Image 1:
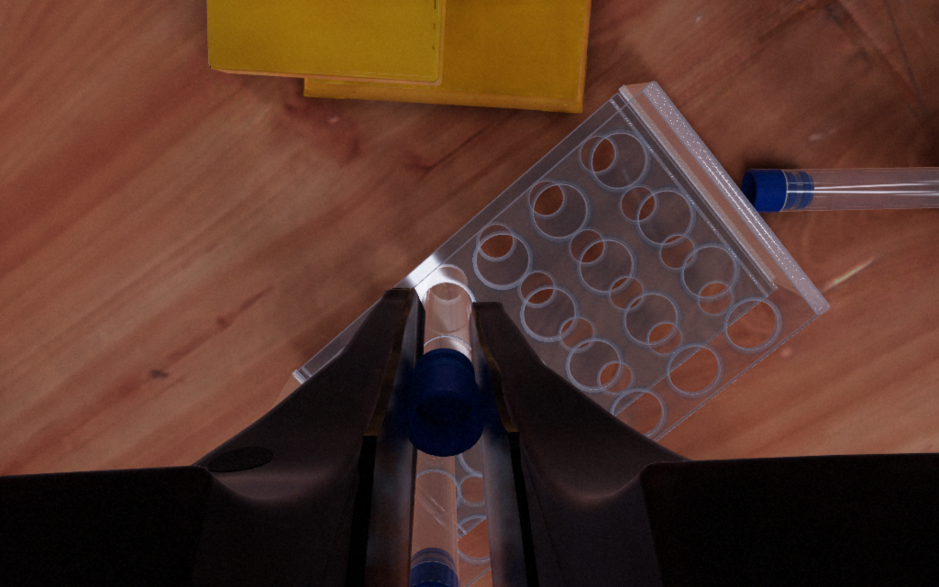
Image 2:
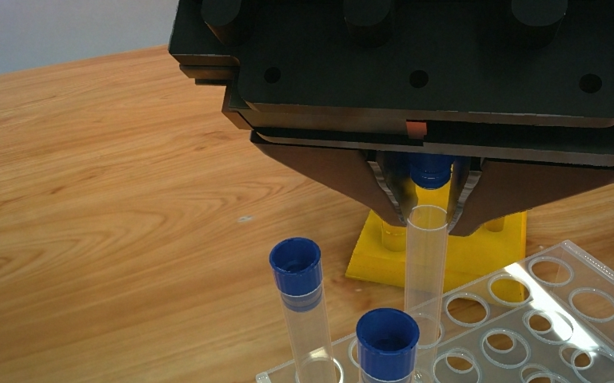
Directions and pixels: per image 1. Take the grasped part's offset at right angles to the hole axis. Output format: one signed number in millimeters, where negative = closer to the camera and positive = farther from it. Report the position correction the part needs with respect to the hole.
3

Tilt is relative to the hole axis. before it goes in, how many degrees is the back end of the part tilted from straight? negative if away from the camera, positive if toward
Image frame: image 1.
-12°

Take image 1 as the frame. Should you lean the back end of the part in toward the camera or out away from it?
toward

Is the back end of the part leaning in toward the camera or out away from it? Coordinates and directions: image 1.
away
